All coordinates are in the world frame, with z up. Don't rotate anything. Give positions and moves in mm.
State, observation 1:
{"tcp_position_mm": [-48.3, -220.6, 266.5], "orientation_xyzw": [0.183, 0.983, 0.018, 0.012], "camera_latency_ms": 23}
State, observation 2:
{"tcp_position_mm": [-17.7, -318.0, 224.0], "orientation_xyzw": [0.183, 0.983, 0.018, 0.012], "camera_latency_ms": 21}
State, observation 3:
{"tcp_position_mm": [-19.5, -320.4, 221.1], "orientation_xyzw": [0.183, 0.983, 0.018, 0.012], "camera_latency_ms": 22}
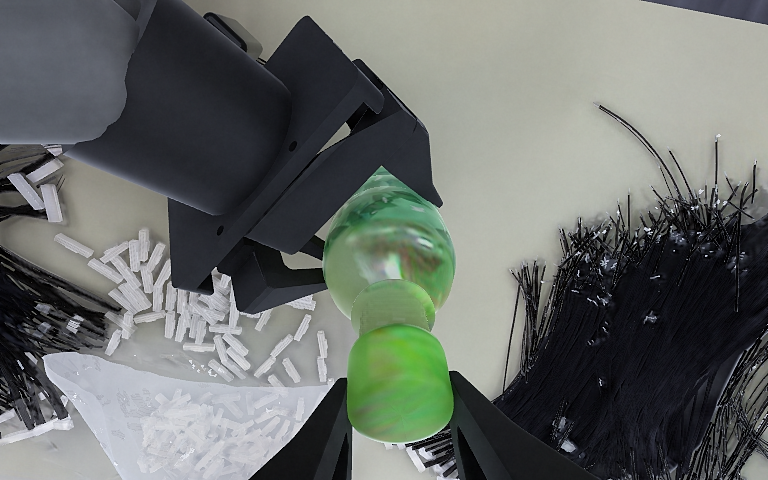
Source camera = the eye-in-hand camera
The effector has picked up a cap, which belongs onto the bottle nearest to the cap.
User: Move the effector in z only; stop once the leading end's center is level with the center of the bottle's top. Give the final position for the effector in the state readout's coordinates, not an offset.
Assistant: [-19.5, -320.4, 215.5]
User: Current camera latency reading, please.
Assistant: 22 ms
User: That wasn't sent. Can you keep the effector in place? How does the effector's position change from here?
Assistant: [0.0, 0.0, 0.0]
